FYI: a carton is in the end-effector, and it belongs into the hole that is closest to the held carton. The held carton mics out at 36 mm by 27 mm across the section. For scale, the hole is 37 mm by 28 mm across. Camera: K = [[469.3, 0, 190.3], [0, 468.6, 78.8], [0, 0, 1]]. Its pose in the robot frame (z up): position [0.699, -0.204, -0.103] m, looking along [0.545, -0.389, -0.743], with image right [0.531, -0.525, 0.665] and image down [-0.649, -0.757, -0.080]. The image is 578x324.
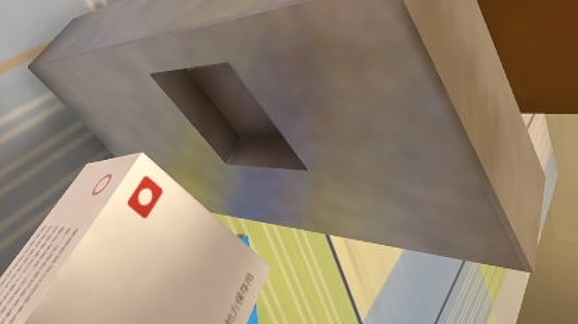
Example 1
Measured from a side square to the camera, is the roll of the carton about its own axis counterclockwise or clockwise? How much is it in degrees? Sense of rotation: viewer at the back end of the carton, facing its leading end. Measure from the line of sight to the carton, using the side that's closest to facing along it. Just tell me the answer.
26° clockwise

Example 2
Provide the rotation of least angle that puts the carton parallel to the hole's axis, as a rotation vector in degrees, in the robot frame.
[0, 0, 0]

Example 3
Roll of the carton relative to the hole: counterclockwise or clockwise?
counterclockwise

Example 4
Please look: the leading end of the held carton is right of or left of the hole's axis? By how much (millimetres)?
0.2 mm right

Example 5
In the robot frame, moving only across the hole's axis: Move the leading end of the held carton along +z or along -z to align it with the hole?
-z

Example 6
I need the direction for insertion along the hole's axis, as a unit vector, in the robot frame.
[1.00, 0.08, 0.00]

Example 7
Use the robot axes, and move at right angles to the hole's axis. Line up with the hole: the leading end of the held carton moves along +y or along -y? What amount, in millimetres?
3.0 mm -y

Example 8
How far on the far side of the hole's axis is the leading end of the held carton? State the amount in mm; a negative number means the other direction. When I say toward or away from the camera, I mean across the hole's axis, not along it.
-5.2

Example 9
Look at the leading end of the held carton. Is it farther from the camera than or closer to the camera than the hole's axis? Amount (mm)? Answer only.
5.2 mm closer

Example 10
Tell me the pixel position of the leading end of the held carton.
(174, 211)

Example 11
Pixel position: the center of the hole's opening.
(227, 121)

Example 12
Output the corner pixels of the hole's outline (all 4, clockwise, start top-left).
(148, 73), (228, 62), (308, 170), (226, 164)

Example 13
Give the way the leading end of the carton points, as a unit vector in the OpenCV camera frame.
[0.49, -0.70, 0.52]

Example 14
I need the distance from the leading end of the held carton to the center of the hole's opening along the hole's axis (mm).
27.9

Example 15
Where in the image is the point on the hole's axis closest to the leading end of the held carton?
(169, 216)

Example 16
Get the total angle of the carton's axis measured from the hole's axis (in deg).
1
